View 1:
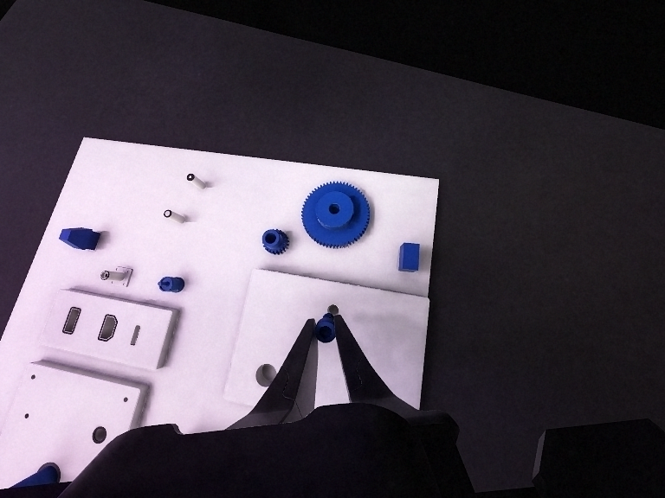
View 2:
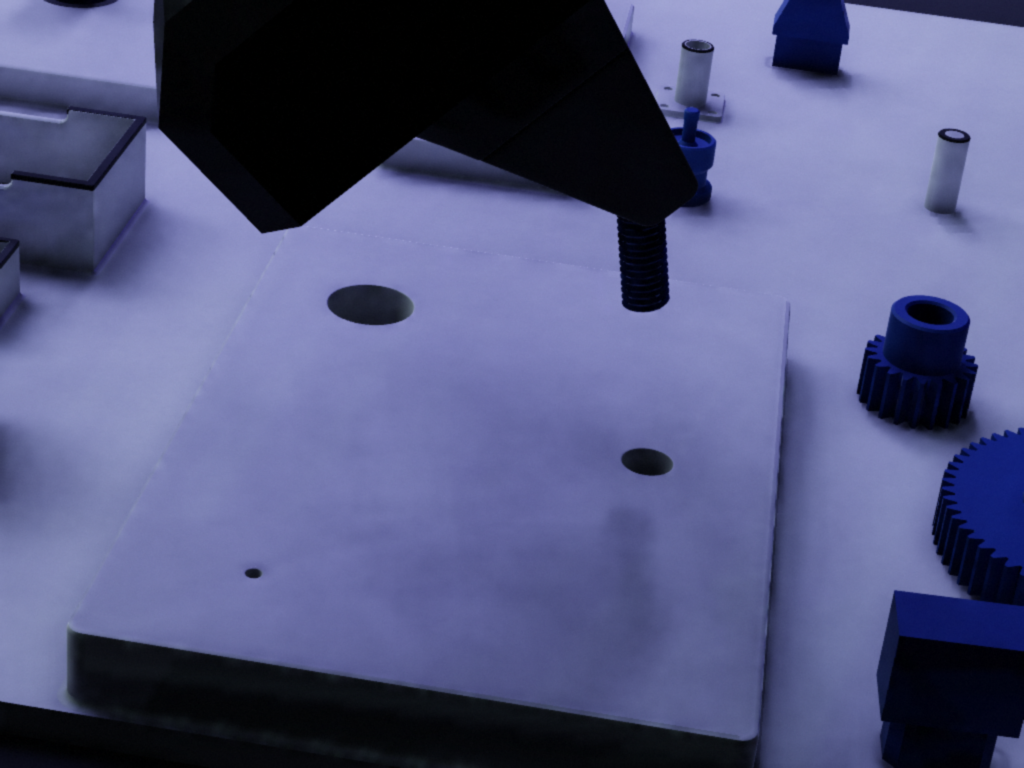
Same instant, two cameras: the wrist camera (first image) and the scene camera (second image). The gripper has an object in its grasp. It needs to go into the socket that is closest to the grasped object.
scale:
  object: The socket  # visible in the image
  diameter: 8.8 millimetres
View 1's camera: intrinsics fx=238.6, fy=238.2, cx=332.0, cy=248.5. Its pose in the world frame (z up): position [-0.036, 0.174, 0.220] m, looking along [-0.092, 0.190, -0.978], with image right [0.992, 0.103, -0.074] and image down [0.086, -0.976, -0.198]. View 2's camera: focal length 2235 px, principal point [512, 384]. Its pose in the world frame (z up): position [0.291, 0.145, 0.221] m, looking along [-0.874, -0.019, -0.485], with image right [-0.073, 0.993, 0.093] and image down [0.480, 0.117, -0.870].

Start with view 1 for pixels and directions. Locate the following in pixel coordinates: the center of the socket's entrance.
[333, 310]
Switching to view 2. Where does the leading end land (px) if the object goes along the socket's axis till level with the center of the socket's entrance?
[624, 457]
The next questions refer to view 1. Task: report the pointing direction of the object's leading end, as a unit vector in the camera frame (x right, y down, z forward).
[0.04, 0.02, 1.00]
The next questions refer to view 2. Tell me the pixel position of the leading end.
[645, 301]
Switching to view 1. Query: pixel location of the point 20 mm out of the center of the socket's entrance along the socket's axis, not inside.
[331, 311]
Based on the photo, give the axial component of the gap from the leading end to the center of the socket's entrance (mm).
31.0
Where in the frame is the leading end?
[328, 318]
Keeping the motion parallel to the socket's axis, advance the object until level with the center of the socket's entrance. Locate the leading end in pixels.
[331, 315]
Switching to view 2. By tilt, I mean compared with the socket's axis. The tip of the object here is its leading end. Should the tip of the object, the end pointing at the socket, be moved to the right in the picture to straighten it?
No
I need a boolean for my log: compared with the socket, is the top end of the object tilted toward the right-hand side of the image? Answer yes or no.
no
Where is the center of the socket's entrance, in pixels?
[647, 461]
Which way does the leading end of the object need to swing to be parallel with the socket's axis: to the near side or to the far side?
near side
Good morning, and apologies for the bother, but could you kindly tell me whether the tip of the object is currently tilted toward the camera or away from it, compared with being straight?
Away
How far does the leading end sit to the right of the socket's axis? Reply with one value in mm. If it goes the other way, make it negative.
-4.1
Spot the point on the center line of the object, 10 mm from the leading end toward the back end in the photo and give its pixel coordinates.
[642, 249]
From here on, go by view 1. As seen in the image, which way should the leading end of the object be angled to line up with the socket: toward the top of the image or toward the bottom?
bottom
